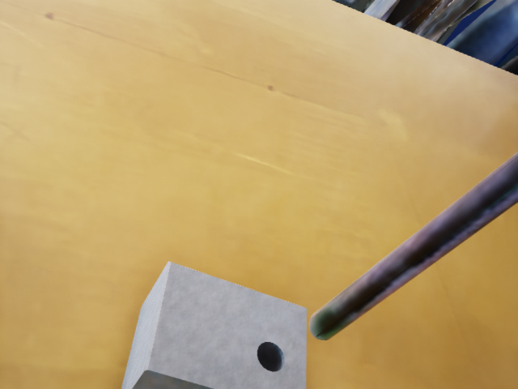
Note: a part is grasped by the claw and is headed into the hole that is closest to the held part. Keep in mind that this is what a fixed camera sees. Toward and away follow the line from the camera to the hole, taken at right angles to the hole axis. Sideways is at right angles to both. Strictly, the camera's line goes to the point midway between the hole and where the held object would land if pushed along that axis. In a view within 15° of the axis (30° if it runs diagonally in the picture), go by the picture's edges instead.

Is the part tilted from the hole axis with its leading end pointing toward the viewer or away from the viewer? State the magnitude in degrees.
4° toward
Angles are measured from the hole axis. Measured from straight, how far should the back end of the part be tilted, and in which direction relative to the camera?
4°, toward the camera
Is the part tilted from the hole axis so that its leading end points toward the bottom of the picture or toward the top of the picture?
Up
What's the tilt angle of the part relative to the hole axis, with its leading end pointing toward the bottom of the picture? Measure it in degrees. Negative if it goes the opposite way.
-5
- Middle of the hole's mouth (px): [270, 356]
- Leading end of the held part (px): [317, 329]
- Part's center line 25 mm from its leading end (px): [369, 290]
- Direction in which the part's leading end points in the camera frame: [-0.54, 0.58, 0.61]
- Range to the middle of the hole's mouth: 21.3 cm
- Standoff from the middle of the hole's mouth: 27.2 mm
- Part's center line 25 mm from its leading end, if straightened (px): [361, 286]
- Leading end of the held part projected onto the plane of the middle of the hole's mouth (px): [277, 368]
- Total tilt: 7°
